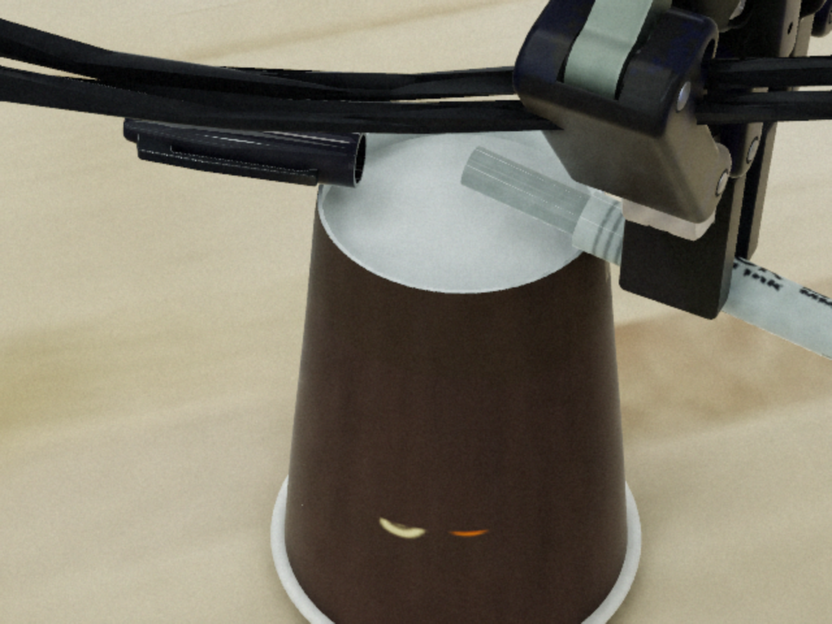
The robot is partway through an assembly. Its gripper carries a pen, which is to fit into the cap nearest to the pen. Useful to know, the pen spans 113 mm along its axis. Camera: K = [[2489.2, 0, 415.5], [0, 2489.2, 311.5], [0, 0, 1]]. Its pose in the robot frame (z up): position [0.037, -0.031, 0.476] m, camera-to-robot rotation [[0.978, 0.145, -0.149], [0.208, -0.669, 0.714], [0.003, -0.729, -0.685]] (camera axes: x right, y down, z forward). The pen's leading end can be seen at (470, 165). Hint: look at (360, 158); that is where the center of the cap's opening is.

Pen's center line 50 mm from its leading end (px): (689, 264)
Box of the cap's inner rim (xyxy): [355, 134, 365, 183]
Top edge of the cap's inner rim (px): (364, 134)
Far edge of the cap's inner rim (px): (364, 159)
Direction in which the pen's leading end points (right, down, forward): [-0.88, -0.41, 0.23]
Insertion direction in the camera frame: [-0.98, -0.15, 0.14]
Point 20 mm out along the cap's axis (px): (453, 172)
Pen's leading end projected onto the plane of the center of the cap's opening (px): (359, 149)
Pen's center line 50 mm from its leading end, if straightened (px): (710, 200)
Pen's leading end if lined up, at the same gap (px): (471, 175)
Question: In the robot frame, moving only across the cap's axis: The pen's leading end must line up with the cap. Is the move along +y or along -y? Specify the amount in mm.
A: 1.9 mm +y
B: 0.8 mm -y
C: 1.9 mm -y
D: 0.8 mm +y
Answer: D
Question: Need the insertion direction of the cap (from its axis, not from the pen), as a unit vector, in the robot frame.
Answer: [-1.00, 0.00, 0.01]
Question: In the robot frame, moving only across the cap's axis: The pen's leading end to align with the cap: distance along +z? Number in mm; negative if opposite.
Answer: -3.2
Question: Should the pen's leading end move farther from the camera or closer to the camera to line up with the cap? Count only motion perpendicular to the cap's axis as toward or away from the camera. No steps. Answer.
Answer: Farther
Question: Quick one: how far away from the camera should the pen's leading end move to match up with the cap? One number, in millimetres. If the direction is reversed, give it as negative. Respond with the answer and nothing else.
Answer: 2.7
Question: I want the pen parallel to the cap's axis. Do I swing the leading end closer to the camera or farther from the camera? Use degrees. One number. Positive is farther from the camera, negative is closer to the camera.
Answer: -7
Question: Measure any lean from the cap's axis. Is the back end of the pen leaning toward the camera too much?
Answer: Yes
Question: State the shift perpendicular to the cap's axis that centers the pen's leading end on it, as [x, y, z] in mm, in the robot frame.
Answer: [0.0, 0.8, -3.2]
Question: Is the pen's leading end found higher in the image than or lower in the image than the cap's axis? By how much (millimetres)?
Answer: Higher, 1.9 mm
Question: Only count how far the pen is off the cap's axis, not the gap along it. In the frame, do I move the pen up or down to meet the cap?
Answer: down
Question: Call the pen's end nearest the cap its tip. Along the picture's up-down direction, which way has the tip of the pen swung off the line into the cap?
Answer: Upward
